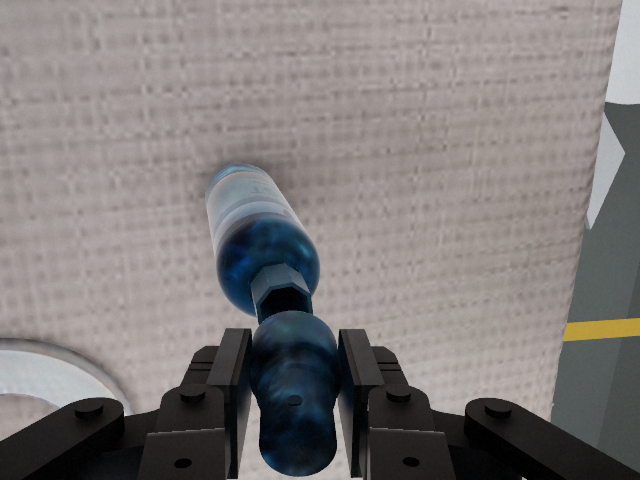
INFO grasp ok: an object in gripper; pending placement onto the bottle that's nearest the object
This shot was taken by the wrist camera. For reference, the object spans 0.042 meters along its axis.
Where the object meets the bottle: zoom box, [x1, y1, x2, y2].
[160, 210, 400, 450]
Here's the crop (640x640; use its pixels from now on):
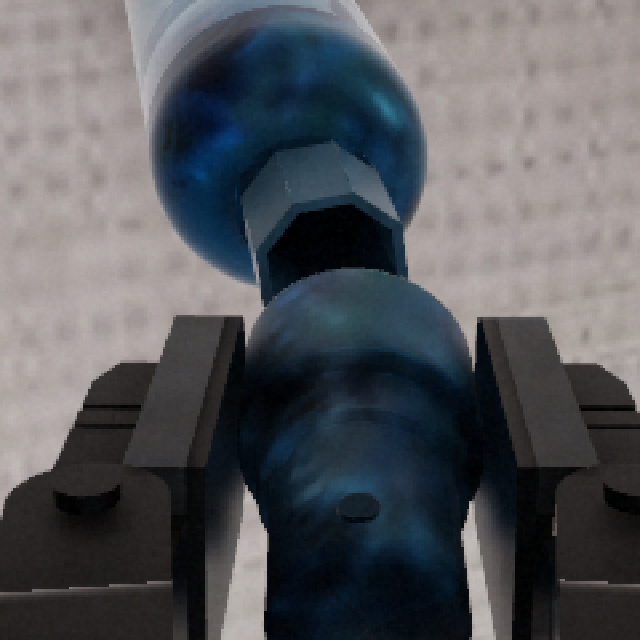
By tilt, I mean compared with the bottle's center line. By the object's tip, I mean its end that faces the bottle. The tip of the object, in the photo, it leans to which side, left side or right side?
right
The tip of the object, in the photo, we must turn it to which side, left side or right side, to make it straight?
left
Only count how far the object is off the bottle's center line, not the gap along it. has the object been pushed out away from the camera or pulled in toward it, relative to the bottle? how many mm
pushed out away from the camera, 2.1 mm
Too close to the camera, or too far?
Too far.
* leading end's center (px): (359, 364)
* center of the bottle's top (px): (333, 266)
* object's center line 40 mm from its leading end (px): (355, 616)
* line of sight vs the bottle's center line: 28°
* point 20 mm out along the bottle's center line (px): (364, 349)
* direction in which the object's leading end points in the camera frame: [-0.03, -0.35, 0.94]
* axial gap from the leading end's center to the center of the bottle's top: 19.1 mm
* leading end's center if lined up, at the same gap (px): (362, 345)
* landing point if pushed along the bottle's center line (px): (330, 284)
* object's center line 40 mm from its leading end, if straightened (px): (445, 602)
